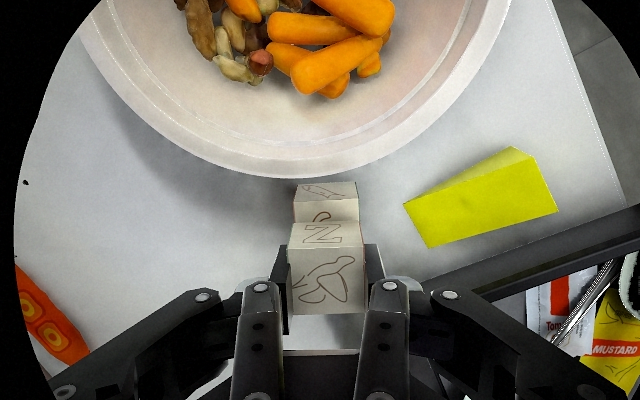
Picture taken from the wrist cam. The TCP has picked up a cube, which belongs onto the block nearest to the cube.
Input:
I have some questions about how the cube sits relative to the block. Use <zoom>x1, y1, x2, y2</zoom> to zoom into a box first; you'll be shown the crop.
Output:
<zoom>240, 140, 430, 330</zoom>
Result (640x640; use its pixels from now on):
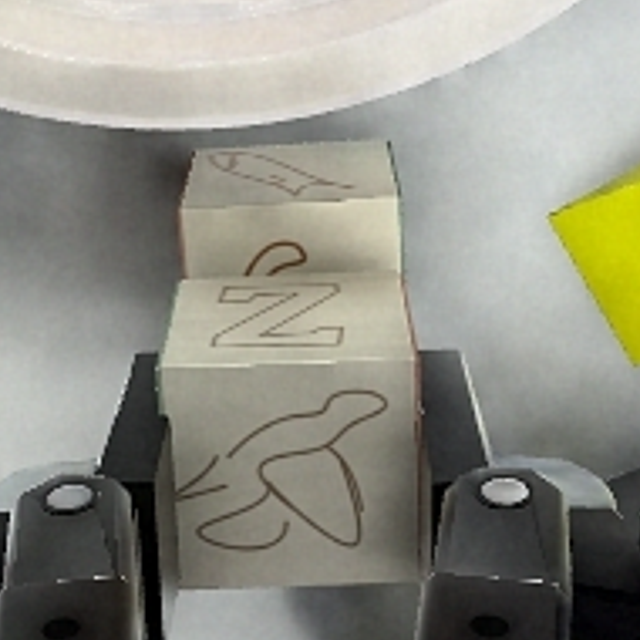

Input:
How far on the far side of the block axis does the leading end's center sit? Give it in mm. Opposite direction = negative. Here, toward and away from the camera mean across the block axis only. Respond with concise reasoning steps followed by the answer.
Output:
Leading end at (294, 374), block at (295, 304)
Gap along the axis ≈ 2.7 mm
Pushed straight on, it lands at (294, 366)
Its miss has a component of 61.6 px to the far side
Scale that way ≈ 6.67 px/mm
Offset = 61.6 / 6.67 = 9.2 mm
=> 9.2

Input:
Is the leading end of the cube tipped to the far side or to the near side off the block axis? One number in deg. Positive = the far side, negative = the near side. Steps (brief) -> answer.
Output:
If it were straight, the cube would be seen about 25° from end-on
It's seen about 24° from end-on
Its back end leans 25 - 24 = 1° to the near side, so its leading end points to the far side
=> 1

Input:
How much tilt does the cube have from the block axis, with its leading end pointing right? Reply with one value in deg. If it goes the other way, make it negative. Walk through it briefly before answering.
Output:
Leading end at (294, 374)
20 mm back along its center line: (293, 441)
If it were straight, that would be at (293, 442)
The difference has a component of 0.3 px left
At about 8.04 px/mm, that's 0.3 / 8.04 = 0.0 mm
Its back end leans asin(0.0 / 20) = 0° that way
=> 0
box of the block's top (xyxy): [174, 195, 411, 409]
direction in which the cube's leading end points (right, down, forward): [0.02, -0.30, 0.95]
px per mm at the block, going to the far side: 6.8
